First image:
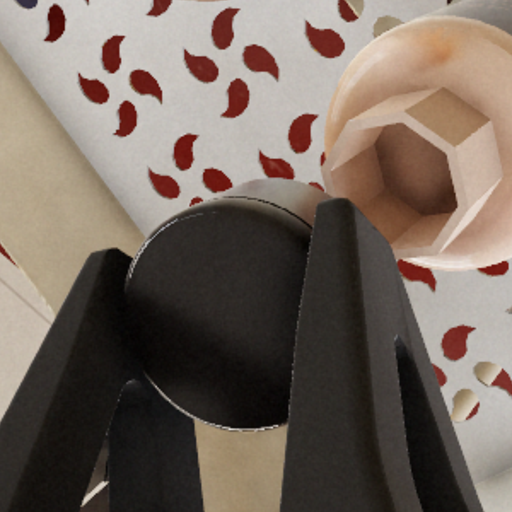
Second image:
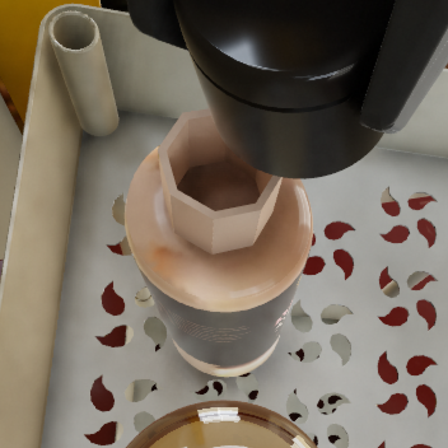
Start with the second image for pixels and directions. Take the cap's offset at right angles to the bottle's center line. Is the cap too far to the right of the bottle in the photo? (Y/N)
Y
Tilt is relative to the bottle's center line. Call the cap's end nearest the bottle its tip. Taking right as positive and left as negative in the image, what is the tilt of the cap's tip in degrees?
11°
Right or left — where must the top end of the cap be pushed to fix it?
It must be pushed to the right.
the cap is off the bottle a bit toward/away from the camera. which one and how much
away, 1.4 mm
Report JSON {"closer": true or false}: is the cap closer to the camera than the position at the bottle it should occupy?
{"closer": false}
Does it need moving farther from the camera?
No.
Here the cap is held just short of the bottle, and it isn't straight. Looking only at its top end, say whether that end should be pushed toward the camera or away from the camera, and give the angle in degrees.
Away from the camera, 2°
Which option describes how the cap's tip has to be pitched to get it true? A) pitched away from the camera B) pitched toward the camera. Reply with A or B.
B
